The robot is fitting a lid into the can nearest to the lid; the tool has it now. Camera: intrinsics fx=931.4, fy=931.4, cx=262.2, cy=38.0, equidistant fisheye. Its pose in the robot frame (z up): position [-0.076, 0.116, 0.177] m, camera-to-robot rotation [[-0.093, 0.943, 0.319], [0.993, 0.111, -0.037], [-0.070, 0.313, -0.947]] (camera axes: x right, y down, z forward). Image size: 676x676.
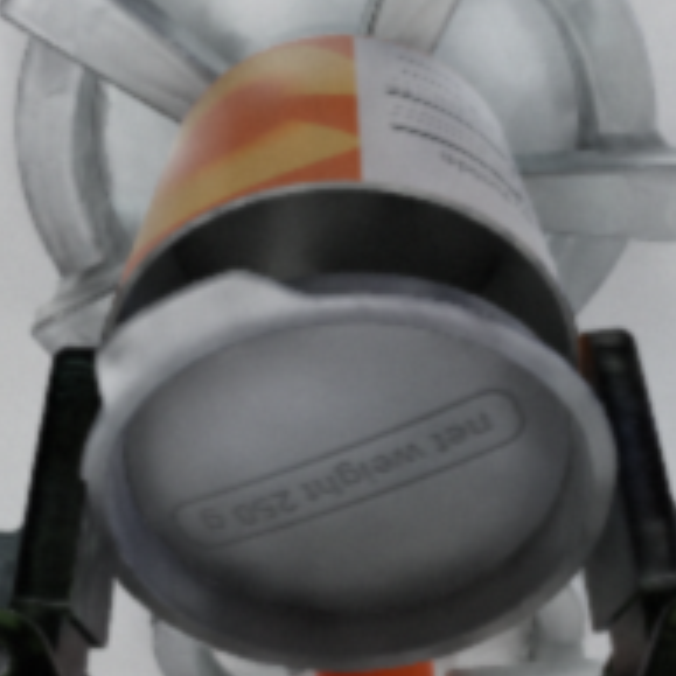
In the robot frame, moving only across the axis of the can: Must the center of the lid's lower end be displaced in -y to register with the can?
Yes
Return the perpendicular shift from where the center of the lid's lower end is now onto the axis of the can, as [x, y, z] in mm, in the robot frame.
[-6.0, -2.0, 0.0]
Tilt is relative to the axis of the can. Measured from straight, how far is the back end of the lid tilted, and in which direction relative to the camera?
2°, toward the camera
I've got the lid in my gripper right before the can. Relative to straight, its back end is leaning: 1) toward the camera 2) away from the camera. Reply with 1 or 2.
1
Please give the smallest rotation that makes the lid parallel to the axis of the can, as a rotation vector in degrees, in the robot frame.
[0, 2, 0]
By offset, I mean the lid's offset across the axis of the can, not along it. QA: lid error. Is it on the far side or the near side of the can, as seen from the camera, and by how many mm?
Far side, 6 mm
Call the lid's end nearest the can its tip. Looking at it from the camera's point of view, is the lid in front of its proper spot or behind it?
behind
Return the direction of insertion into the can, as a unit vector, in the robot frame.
[0.00, 0.00, -1.00]
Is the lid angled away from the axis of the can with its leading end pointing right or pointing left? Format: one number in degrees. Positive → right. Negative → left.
-1
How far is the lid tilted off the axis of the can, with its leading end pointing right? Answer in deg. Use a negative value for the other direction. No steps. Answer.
-1
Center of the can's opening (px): [339, 393]
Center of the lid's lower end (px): [348, 469]
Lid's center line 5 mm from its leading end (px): [348, 495]
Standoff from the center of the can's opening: 8 mm
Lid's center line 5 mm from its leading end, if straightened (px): [348, 497]
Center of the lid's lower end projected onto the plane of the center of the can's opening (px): [348, 427]
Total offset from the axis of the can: 6 mm
